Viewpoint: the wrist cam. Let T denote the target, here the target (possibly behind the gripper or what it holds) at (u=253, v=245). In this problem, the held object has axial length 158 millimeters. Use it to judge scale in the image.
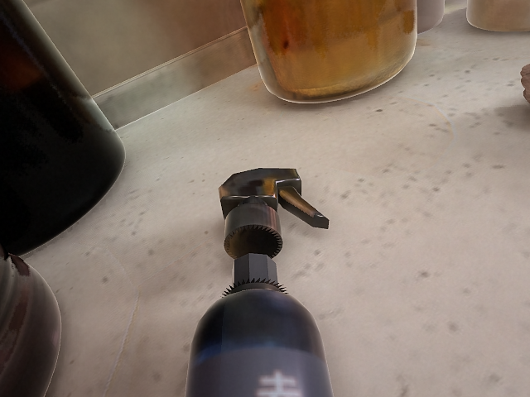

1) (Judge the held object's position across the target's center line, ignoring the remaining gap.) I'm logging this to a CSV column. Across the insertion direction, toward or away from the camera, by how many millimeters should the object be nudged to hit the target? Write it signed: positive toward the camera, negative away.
-2
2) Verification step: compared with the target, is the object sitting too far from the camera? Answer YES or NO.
NO
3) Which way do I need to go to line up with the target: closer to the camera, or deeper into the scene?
Deeper into the scene.
